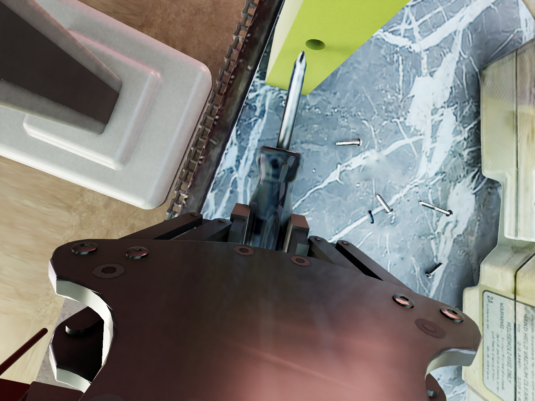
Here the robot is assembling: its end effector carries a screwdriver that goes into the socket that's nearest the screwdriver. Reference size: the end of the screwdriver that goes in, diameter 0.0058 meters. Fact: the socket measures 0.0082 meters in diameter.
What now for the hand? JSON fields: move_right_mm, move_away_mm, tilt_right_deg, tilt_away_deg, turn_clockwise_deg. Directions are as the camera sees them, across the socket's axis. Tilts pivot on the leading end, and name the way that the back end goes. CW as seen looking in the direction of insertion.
{"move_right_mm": 4.4, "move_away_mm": -1.7, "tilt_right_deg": 0, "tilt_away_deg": -7, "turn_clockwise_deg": 0}
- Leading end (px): (302, 51)
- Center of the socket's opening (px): (315, 44)
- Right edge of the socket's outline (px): (325, 46)
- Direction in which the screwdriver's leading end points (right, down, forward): [0.20, -0.96, -0.18]
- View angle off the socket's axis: 63 deg
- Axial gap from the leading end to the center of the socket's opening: 2.6 mm
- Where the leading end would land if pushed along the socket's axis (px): (304, 45)
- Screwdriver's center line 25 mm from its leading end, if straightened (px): (290, 112)
